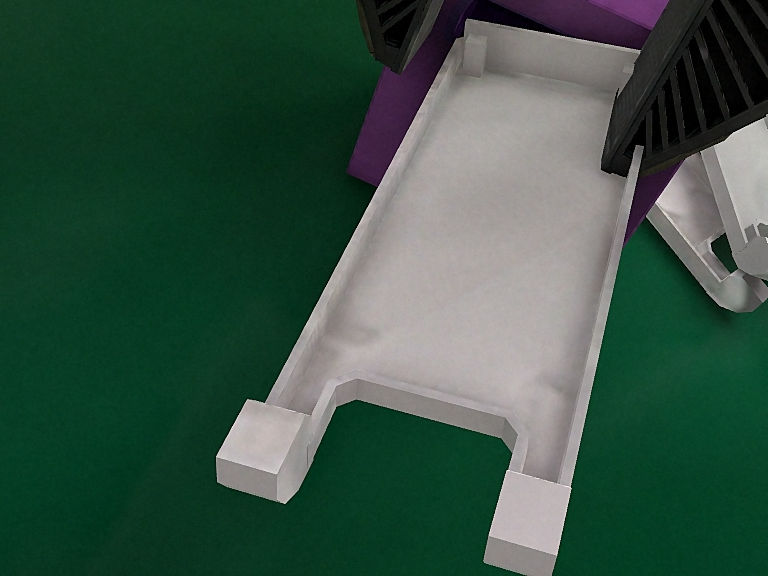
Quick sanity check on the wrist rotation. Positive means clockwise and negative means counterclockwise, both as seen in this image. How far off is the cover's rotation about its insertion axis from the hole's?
-15°

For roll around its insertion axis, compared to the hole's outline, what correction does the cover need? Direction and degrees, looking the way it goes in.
Clockwise 15°

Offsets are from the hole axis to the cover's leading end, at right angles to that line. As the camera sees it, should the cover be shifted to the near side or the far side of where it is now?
the far side

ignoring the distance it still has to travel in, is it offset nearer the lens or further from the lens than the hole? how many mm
nearer the lens, 2.7 mm

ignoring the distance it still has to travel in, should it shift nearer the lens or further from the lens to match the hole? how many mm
further from the lens, 2.7 mm

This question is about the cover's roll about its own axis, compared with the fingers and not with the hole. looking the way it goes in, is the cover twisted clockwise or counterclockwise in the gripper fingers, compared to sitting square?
counterclockwise

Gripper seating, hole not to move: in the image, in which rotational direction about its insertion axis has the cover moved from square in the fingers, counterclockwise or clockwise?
Counterclockwise
